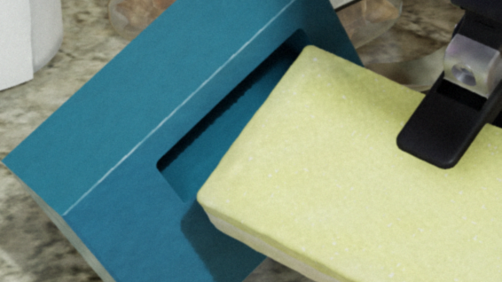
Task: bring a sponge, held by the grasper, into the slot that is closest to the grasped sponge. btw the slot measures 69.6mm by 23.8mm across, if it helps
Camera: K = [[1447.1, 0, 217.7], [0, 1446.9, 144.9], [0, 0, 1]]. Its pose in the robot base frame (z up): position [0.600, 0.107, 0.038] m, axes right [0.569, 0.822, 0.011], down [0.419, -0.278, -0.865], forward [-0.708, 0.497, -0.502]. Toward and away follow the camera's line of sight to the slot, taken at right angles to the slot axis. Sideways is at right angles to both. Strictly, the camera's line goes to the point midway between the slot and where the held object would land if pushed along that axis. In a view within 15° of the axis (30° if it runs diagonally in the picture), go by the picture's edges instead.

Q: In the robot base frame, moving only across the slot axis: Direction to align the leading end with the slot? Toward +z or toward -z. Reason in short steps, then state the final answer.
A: Move toward the bottom of the picture ≈ -1.8 mm, along [0.00, -0.69, -0.73]
Move further from the camera ≈ 0.3 mm, along [0.00, 0.73, -0.69]
z: -1.8 × -0.73 + 0.3 × -0.69 = 1.1 mm
Answer: +z
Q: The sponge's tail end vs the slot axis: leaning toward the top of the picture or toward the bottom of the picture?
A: Up
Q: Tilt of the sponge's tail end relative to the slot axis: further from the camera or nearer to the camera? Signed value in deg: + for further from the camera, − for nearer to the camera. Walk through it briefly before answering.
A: If it were straight, the sponge would be seen about 46° from end-on
It's seen about 60° from end-on
Its tail end leans 60 - 46 = 14° further from the camera, so its leading end points nearer to the camera
Answer: +14
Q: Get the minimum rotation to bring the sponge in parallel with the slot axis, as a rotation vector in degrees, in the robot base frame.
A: [0, -3, -16]
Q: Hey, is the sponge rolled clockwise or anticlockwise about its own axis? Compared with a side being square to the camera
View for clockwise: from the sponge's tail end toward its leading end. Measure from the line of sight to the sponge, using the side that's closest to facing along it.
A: Clockwise
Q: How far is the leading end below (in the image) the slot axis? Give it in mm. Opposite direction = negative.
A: +1.8
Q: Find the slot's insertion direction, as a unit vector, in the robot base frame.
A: [-1.00, 0.00, 0.00]
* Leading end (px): (258, 132)
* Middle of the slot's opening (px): (242, 115)
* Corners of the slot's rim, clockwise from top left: (153, 163), (301, 24), (326, 69), (184, 204)
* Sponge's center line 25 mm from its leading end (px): (318, 161)
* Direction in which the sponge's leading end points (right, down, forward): [-0.77, -0.37, 0.52]
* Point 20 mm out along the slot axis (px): (277, 139)
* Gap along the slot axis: 11.5 mm
